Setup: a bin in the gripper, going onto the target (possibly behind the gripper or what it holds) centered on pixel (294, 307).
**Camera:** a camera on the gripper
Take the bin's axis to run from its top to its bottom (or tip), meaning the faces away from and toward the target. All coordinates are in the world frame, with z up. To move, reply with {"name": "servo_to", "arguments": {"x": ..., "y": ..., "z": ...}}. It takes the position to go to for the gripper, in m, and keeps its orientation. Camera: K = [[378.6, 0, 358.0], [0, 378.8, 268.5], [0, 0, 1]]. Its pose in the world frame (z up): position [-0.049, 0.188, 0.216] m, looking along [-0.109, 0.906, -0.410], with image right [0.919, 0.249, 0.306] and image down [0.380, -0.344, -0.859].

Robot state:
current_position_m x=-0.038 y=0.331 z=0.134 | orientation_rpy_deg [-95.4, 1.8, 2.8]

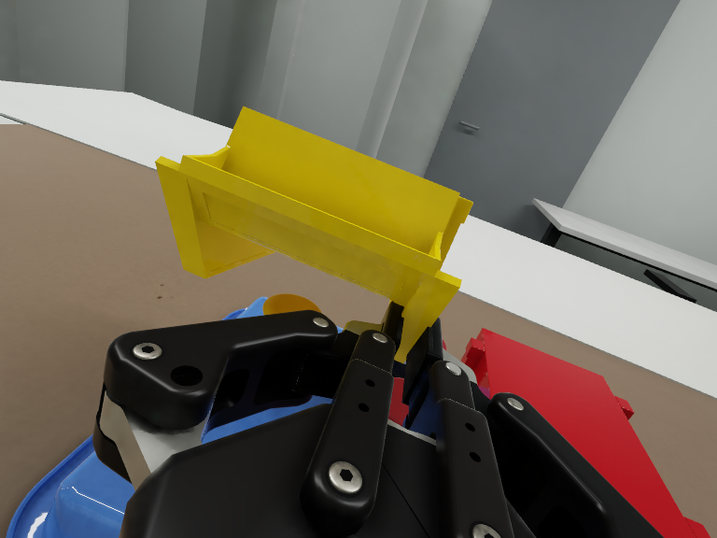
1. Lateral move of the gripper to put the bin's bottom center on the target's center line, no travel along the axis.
{"name": "servo_to", "arguments": {"x": -0.052, "y": 0.328, "z": 0.134}}
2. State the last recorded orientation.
[-95.4, 1.8, 2.8]
